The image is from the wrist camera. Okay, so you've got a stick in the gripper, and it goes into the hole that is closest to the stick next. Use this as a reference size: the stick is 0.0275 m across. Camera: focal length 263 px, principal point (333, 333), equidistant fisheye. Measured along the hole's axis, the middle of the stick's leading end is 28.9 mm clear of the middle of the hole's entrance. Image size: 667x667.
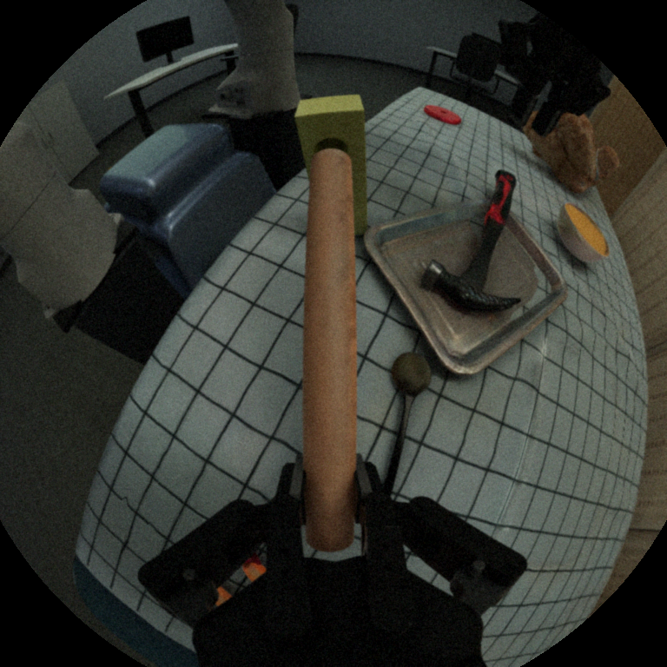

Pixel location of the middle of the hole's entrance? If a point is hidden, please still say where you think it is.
(331, 153)

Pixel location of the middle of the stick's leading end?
(331, 161)

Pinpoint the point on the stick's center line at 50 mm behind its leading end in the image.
(330, 218)

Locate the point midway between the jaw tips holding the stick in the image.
(328, 473)

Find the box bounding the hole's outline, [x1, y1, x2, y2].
[312, 137, 349, 167]

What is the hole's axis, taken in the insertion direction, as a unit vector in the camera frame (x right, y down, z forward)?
[0.00, -0.93, 0.37]

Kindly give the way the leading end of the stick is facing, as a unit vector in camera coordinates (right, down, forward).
[0.00, -0.99, 0.15]

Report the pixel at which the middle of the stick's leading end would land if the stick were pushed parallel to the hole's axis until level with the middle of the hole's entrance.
(331, 143)

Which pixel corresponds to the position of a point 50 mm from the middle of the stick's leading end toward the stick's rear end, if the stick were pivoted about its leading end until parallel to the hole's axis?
(331, 206)

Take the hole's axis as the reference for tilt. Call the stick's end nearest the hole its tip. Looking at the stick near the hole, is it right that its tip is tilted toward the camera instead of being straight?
Yes

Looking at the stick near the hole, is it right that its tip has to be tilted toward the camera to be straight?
No

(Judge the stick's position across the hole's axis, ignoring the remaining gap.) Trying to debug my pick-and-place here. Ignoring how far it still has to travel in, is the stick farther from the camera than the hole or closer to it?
Closer

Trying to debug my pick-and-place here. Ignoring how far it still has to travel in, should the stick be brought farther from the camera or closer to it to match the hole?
Farther
